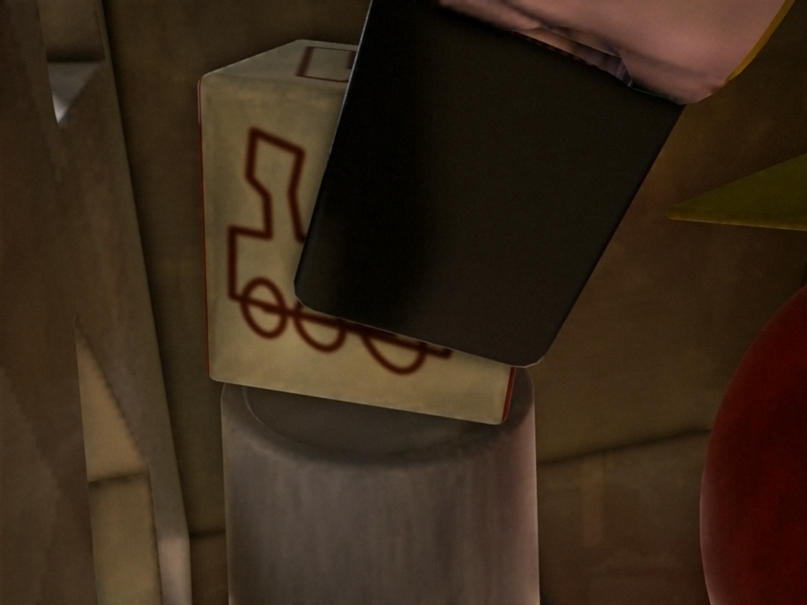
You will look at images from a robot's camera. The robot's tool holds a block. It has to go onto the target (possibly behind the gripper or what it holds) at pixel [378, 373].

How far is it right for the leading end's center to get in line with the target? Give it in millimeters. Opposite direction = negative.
-0.2

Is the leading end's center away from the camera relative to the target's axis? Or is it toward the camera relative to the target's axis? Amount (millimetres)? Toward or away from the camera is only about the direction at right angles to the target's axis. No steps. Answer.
1.5 mm toward

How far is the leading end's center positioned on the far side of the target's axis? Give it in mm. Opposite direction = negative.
-1.5

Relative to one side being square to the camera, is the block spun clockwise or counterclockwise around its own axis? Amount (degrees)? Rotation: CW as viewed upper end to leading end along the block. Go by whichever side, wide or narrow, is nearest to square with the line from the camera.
8° clockwise

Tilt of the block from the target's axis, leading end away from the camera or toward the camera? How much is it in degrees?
2° away

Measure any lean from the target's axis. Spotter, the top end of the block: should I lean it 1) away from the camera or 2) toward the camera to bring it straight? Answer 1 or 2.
1

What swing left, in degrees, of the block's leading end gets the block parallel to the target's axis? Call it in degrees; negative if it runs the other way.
-6

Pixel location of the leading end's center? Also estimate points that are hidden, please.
(379, 336)

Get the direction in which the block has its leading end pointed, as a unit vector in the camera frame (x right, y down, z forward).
[-0.09, 0.90, 0.44]

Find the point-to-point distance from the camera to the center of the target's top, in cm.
9.0 cm

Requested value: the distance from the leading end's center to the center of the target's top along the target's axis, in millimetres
5.7

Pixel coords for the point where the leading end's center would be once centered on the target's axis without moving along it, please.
(376, 330)

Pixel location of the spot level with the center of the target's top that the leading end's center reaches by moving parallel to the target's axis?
(380, 379)
